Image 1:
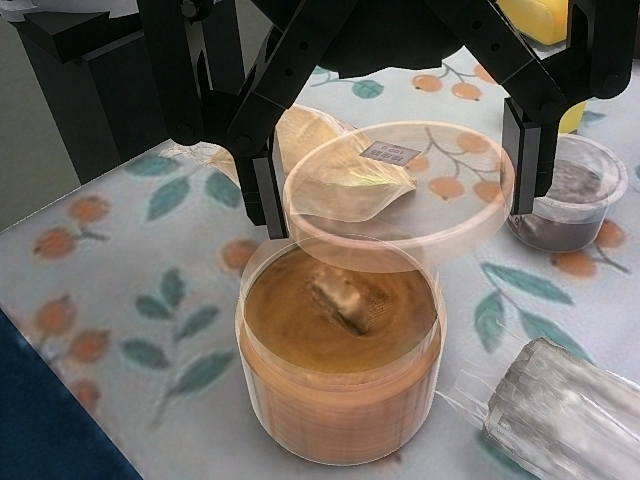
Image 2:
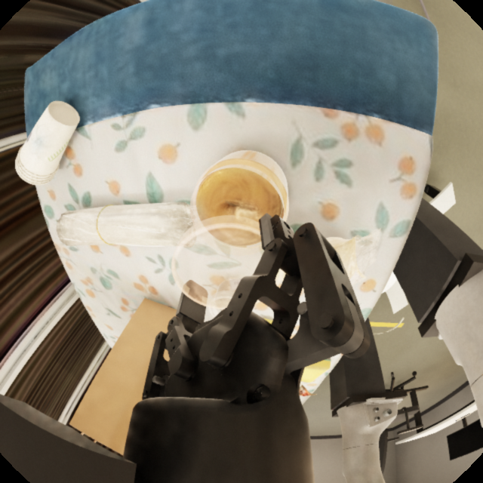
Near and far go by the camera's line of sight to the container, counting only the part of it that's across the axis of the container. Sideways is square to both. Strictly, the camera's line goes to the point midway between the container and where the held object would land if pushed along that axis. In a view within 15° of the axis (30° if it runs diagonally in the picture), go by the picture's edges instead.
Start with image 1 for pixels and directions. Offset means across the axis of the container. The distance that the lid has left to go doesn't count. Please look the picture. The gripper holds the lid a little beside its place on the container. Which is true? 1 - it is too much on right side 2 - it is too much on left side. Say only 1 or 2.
1
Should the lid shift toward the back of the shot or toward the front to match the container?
Toward the front
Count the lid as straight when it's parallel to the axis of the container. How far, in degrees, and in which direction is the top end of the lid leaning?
9° to the left
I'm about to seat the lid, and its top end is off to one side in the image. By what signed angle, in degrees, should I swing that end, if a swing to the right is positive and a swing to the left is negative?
9°
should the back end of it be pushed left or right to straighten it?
right
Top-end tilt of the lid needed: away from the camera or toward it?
The top end needs tilting 9° toward the camera.
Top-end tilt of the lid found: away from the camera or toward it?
The top end is tilted 9° away from the camera.
